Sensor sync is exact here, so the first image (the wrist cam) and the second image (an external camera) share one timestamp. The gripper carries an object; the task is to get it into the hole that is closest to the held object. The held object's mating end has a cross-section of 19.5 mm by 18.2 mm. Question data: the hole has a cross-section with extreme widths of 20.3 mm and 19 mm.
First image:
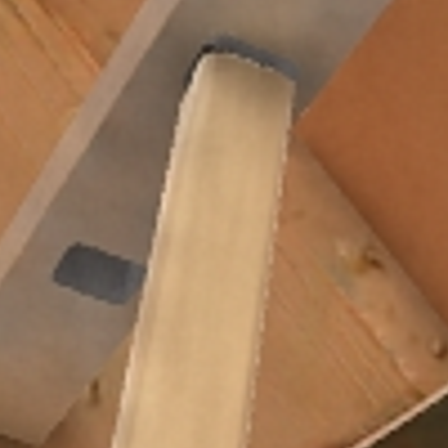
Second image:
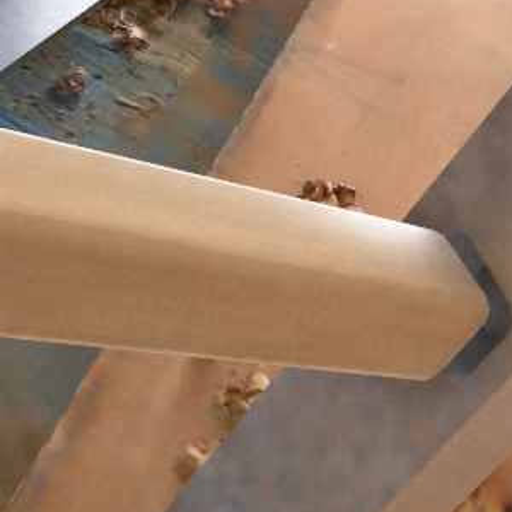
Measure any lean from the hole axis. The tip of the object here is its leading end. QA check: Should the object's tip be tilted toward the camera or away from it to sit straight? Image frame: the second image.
The tip should be tilted 5° toward the camera.
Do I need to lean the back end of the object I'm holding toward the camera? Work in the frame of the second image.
No.
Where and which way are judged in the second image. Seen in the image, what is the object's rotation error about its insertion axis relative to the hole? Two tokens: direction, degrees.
anticlockwise 6
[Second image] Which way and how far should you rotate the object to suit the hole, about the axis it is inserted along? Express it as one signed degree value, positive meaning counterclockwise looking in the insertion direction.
-6°
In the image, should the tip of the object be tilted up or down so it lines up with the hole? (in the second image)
up
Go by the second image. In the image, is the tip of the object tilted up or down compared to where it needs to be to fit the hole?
down
